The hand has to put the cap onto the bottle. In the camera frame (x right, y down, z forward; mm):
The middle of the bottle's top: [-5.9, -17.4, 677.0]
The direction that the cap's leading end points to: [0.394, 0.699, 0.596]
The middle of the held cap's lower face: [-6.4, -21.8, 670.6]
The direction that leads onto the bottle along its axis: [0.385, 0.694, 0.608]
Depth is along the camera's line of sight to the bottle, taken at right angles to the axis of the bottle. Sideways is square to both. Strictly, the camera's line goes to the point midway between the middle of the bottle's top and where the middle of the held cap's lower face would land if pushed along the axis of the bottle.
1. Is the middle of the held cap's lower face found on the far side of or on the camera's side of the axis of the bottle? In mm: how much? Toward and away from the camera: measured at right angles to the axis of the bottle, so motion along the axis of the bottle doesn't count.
Camera's side, 2.6 mm

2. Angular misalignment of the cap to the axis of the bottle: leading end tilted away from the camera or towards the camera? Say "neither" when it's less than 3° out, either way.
neither

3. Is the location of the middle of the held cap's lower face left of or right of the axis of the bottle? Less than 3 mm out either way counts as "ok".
ok
